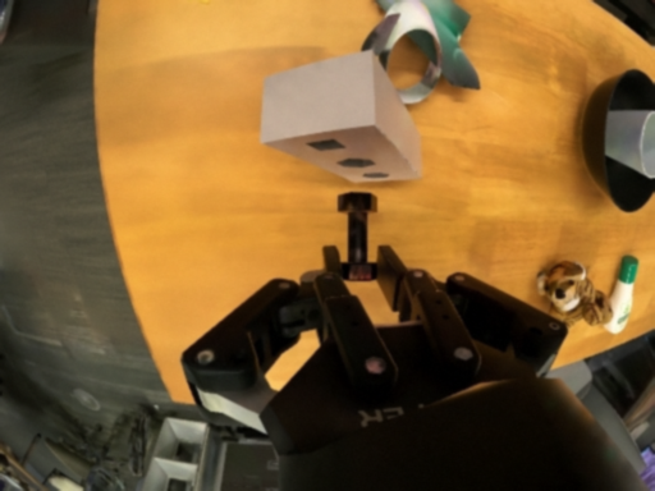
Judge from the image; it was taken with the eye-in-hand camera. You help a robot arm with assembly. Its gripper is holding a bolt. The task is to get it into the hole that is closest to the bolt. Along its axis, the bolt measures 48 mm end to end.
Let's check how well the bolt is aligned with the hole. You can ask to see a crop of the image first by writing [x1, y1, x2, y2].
[280, 150, 460, 330]
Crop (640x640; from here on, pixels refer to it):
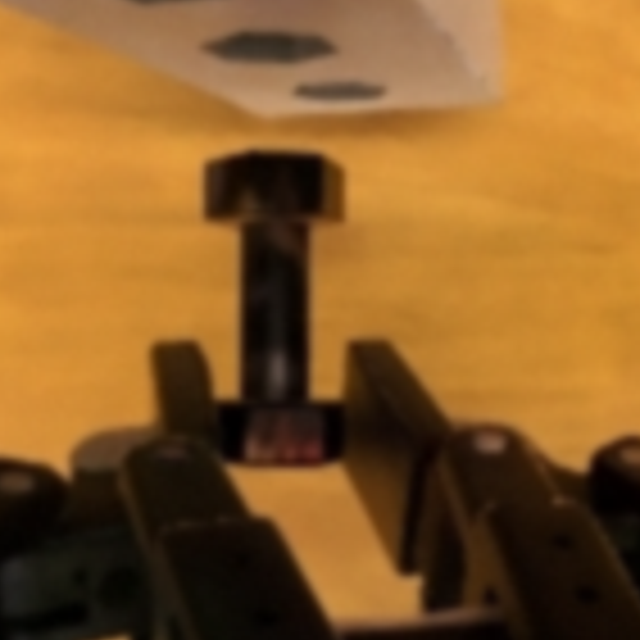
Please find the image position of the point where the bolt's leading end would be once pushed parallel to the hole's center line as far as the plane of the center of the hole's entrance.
x=274, y=48
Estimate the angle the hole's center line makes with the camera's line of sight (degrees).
76
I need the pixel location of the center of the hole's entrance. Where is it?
x=270, y=48
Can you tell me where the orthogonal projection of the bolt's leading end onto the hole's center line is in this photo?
x=270, y=159
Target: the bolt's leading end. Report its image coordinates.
x=275, y=158
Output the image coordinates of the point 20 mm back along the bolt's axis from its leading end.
x=275, y=283
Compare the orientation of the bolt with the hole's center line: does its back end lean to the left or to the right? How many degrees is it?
0°
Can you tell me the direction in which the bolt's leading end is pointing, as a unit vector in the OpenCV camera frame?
[0.01, -1.00, 0.02]
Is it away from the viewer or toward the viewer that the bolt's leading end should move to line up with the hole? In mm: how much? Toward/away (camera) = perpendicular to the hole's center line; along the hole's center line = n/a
Can't tell exactly from this view: somewhere between 8 mm toward and 6 mm away. I'd look again from closer, or from another side.
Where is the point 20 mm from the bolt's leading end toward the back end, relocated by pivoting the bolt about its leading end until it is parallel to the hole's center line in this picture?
x=275, y=283
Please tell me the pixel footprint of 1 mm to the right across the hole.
6.2
